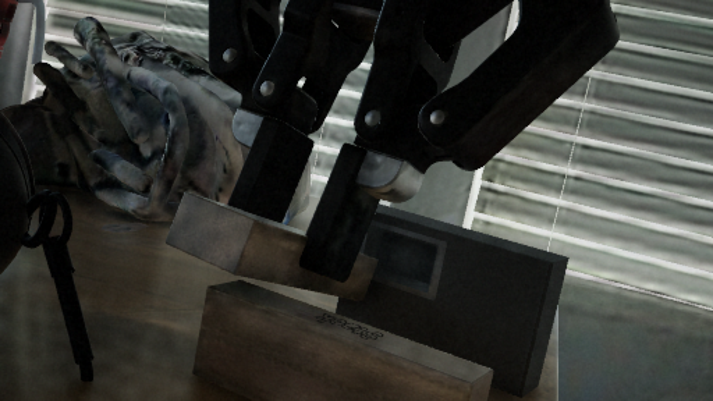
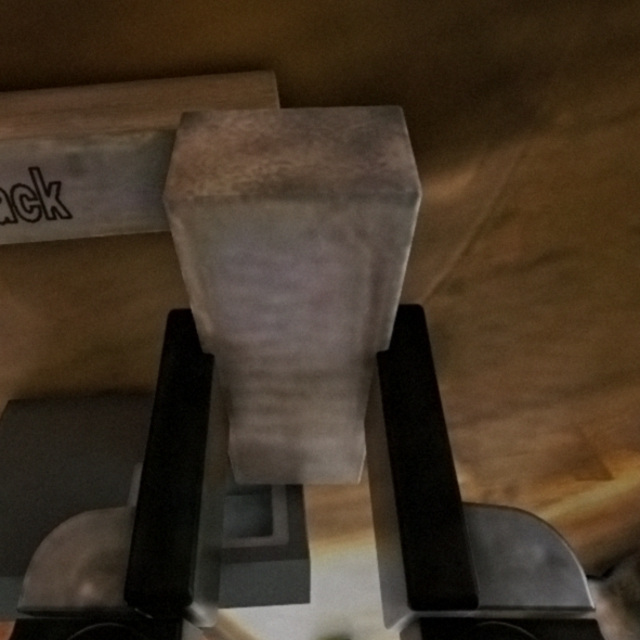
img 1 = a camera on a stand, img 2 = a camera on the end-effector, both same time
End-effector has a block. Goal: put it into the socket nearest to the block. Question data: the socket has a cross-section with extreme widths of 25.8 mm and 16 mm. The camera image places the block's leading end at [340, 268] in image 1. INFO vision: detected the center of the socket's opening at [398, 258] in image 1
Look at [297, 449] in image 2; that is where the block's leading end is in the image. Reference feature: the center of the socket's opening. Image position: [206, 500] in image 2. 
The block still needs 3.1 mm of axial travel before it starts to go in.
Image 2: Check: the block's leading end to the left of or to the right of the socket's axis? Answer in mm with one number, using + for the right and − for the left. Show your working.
Leading end at [297, 449], socket at [206, 500]
Gap along the axis ≈ 3.1 mm
Pushed straight in, it lands at [297, 458]
Its miss has a component of 94.3 px to the right
Scale that way ≈ 4.92 px/mm
Offset = 94.3 / 4.92 = 19.2 mm
=> 19.2
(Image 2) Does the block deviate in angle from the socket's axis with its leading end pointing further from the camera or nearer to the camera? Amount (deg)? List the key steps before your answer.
Leading end at [297, 449]
50 mm back along its center line: [294, 299]
If it were straight, that would be at [293, 243]
The difference has a component of 47.6 px nearer to the camera
At about 4.02 px/mm, that's 47.6 / 4.02 = 11.8 mm
Its rear end leans asin(11.8 / 50) = 14° that way, so its leading end points further from the camera
=> Further, 14 deg
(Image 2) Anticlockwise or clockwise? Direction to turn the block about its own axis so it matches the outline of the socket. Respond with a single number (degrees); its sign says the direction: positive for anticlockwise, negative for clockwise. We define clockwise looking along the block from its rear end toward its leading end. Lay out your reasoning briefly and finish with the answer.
Across its leading end, its midline runs from [238, 449] to [356, 449]
Matched to the socket, that would run from [237, 452] to [356, 445]
So it's rolled about 4° clockwise
=> 4
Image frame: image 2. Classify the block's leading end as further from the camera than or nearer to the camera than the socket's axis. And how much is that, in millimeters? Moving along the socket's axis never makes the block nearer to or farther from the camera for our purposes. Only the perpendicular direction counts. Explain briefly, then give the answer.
Image 2: leading end at [297, 449], socket at [206, 500]
Image 1: leading end at [340, 268], socket at [398, 258]
Let g be the gap along the axis, d the offset away from image 2's camera, and s the offset to the right in image 2
s ≈ 19.2 mm
In image 2 it looks 5.2 mm out along the axis: 0.55 g + 0.83 d - 0.13 s = 5.2
In image 1 it looks -0.4 mm across the axis (down is positive): 0.93 d - 0.37 s = -0.4
Solving: g = 3.1 mm, d = 7.2 mm
=> Further, 7.2 mm
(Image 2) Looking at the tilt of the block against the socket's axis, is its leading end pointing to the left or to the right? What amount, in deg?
Right, 2 deg
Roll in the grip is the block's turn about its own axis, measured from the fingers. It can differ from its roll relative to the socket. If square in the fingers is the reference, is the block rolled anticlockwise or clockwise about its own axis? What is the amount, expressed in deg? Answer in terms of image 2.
0 deg
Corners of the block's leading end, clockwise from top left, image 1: [319, 235], [379, 260], [363, 302], [303, 276]
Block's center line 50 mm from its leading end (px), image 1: [261, 246]
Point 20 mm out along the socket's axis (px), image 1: [367, 264]
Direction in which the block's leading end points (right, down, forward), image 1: [0.43, 0.20, 0.88]
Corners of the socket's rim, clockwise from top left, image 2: [147, 469], [270, 462], [273, 536], [134, 544]
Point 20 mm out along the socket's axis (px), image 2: [194, 435]
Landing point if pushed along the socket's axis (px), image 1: [345, 267]
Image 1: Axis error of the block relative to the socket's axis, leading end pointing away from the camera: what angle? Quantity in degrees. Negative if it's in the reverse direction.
7
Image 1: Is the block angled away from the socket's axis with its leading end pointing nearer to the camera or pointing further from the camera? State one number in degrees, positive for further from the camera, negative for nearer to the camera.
7
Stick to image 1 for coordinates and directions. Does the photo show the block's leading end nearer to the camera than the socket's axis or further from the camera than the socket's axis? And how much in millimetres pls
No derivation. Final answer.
Further, 20.4 mm
